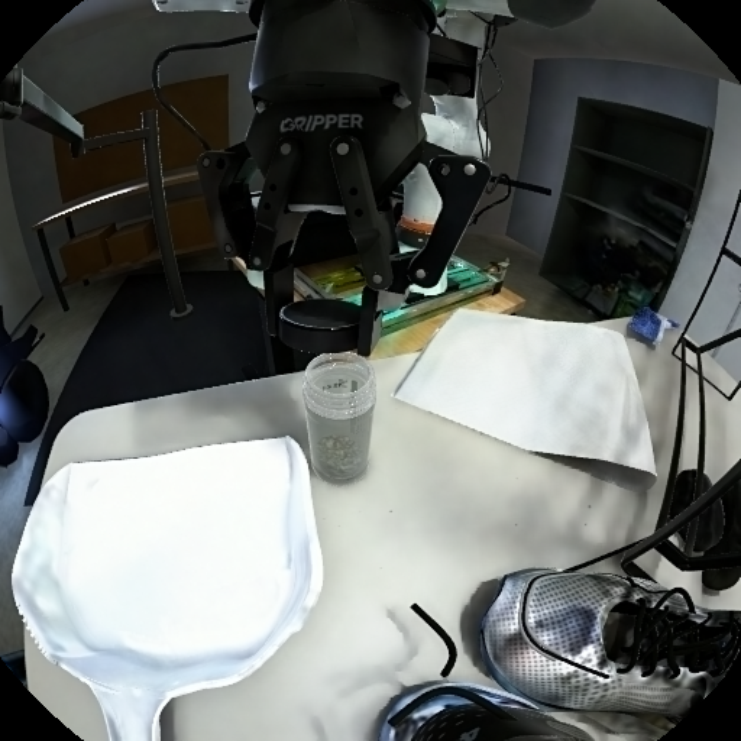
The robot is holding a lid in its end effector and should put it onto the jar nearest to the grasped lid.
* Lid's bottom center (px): [323, 333]
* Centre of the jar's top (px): [339, 371]
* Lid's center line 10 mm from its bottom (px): [324, 316]
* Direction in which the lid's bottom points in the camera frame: [-0.09, 0.87, 0.49]
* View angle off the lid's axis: 67°
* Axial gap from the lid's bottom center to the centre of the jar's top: 28.2 mm
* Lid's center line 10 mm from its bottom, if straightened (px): [323, 318]
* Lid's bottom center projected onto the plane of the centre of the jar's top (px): [325, 371]
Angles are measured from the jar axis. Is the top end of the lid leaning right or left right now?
Right
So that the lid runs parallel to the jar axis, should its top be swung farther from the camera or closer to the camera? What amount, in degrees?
11° closer
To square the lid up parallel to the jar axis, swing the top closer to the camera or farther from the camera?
Closer
